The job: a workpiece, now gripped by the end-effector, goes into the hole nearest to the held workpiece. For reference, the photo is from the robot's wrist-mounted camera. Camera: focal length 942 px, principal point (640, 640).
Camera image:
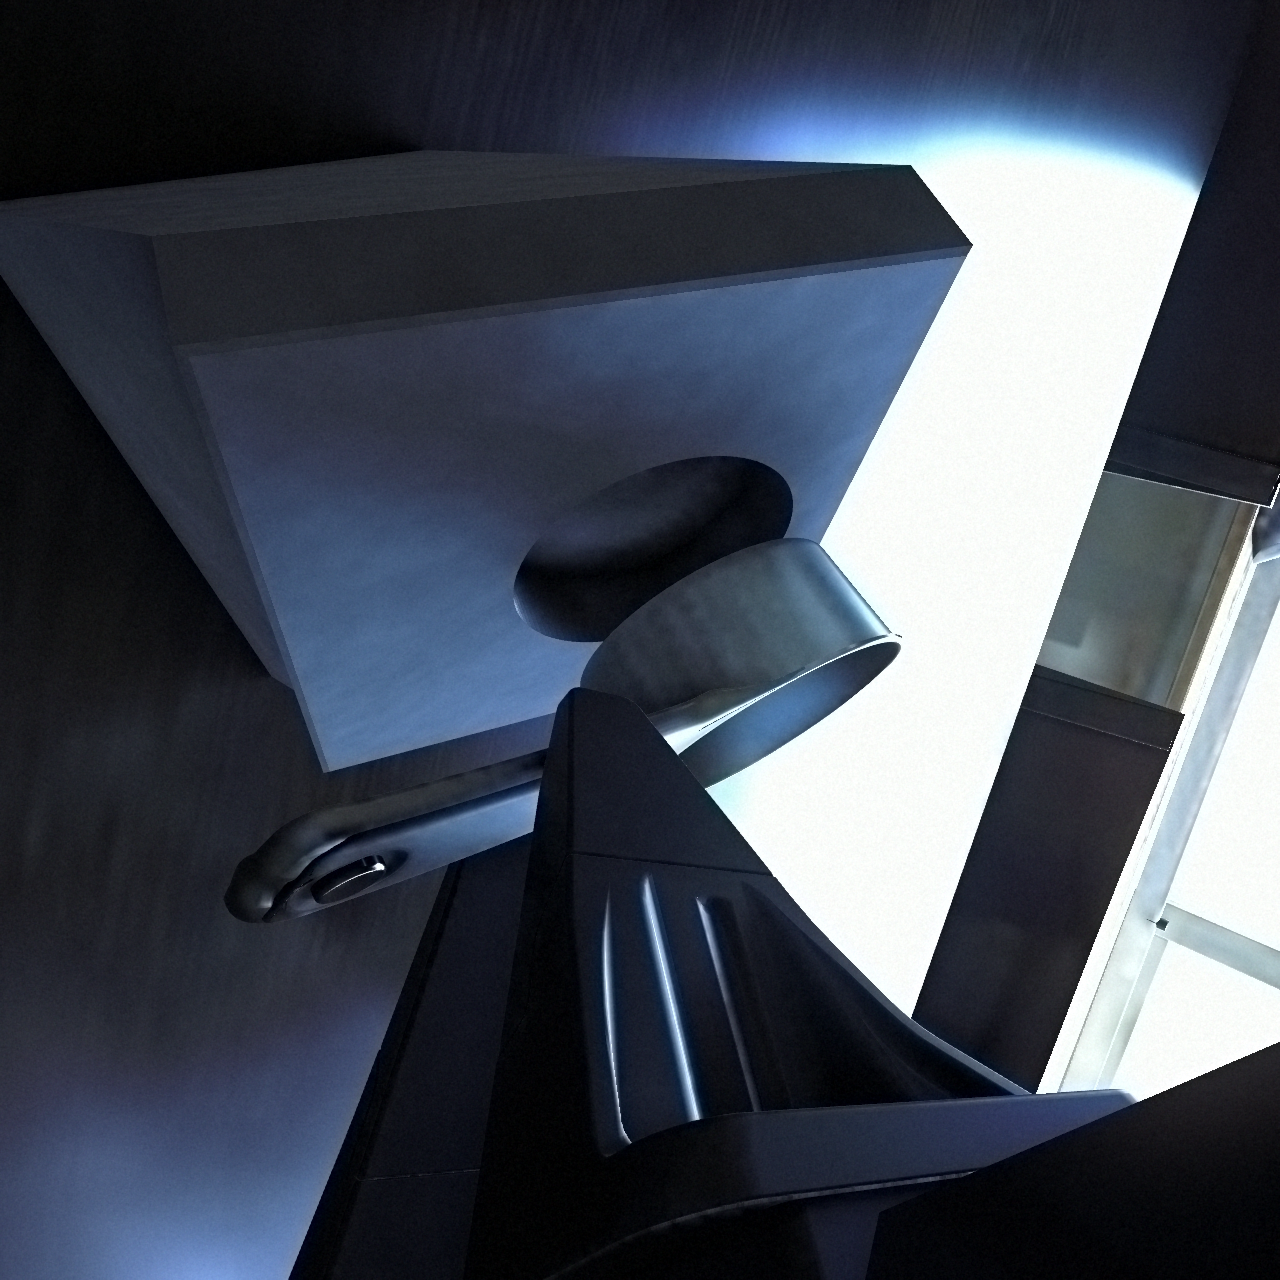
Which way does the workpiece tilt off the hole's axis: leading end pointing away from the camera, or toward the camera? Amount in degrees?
Toward, 8 degrees
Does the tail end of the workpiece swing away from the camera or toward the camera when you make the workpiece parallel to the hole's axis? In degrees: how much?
Toward, 8 degrees
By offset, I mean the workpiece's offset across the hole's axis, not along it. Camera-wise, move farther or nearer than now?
Nearer
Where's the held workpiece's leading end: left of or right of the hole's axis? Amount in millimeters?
Right, 2.7 mm
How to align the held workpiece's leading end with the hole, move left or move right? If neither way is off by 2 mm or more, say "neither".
Left
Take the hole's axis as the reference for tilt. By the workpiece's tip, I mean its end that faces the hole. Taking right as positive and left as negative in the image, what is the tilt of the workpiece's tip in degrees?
-7°
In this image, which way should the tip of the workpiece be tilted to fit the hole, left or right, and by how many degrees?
Right, 7 degrees
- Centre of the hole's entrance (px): (656, 559)
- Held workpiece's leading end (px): (699, 619)
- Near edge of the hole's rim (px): (619, 480)
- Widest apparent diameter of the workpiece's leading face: 279 px
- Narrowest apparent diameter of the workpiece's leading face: 84 px
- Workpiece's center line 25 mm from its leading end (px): (766, 728)
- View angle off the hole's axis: 60 degrees
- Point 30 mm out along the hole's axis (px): (715, 690)
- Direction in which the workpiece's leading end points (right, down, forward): [-0.48, -0.82, 0.31]
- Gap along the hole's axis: 12.1 mm
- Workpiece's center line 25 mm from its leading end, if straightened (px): (749, 731)
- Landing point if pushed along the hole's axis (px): (676, 570)
